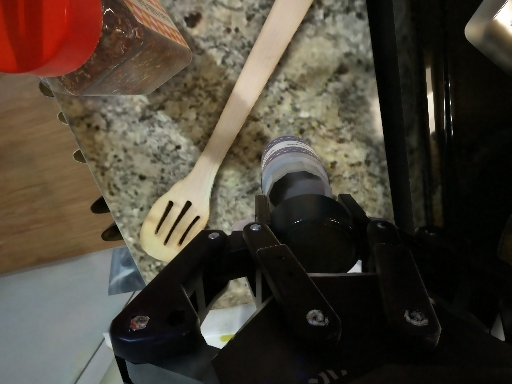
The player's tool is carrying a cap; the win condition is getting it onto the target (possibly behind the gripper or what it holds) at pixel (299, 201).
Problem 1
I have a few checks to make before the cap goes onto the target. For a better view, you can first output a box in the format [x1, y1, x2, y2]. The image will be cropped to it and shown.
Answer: [220, 140, 390, 310]
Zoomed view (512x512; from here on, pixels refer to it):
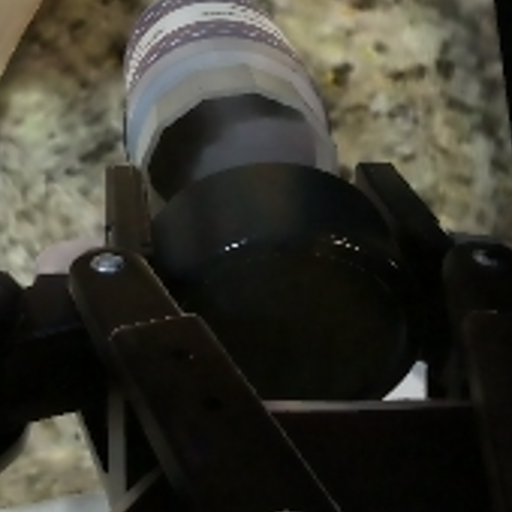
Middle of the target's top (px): (238, 184)
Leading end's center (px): (261, 261)
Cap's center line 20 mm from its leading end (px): (283, 341)
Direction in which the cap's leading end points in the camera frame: [-0.02, -0.53, 0.85]
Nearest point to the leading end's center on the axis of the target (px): (246, 213)
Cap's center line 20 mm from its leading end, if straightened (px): (278, 319)
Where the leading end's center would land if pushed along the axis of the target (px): (252, 229)

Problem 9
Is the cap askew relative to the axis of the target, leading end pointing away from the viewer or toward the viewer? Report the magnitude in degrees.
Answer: Toward, 12.5 degrees

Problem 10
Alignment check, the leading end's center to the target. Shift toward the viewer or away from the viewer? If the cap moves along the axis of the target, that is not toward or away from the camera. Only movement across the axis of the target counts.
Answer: Toward

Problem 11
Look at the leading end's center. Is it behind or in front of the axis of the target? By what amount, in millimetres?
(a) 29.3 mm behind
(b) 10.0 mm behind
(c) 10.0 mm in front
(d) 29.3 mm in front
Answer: b
